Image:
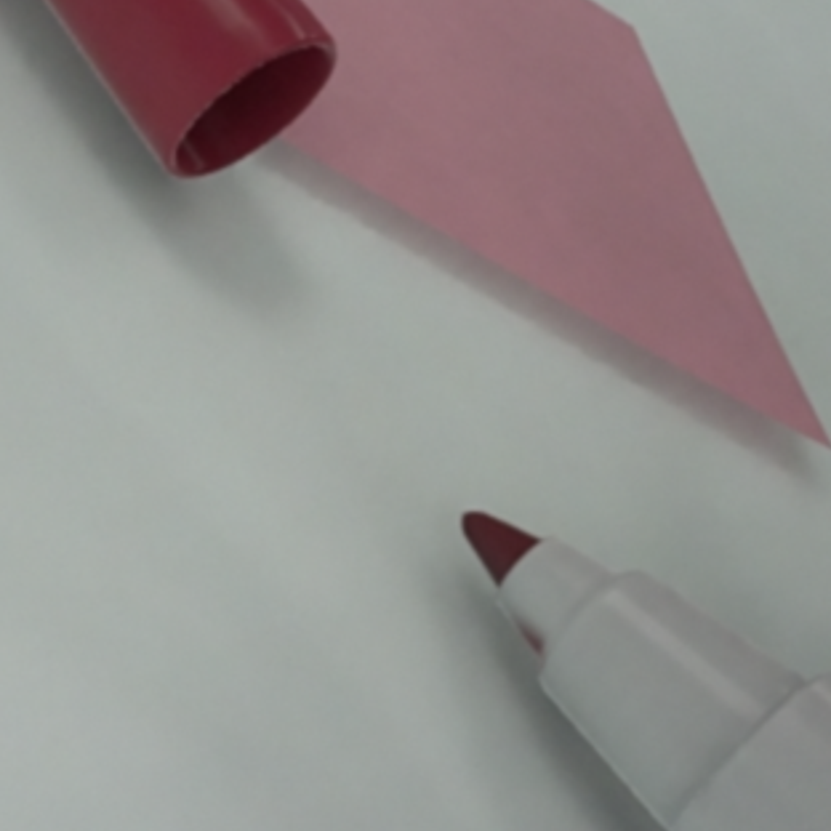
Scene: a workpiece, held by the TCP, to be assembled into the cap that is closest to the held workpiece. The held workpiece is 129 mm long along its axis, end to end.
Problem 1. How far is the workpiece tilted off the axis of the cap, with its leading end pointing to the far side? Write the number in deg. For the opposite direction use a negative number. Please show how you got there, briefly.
If it were straight, the workpiece would be seen about 82° from end-on
It's seen about 72° from end-on
Its rear end leans 82 - 72 = 10° to the near side, so its leading end points to the far side
=> 10

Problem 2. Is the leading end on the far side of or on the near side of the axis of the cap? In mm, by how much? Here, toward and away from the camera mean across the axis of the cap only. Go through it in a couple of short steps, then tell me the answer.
Leading end at (461, 512), cap at (253, 111)
Gap along the axis ≈ 32.2 mm
Pushed straight in, it lands at (200, 165)
Its miss has a component of 10.5 px to the far side
Scale that way ≈ 4.53 px/mm
Offset = 10.5 / 4.53 = 2.3 mm
=> far side, 2.3 mm

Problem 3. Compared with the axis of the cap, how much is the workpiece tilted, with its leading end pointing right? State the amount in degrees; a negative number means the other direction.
-12

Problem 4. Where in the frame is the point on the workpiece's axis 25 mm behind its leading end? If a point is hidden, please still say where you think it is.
(747, 763)

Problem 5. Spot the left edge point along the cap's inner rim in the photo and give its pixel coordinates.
(179, 169)

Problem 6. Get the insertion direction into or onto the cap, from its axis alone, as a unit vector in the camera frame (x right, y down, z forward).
[-0.55, -0.77, 0.32]

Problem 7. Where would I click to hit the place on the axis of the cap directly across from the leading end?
(523, 461)

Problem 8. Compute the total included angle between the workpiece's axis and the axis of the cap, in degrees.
15 deg
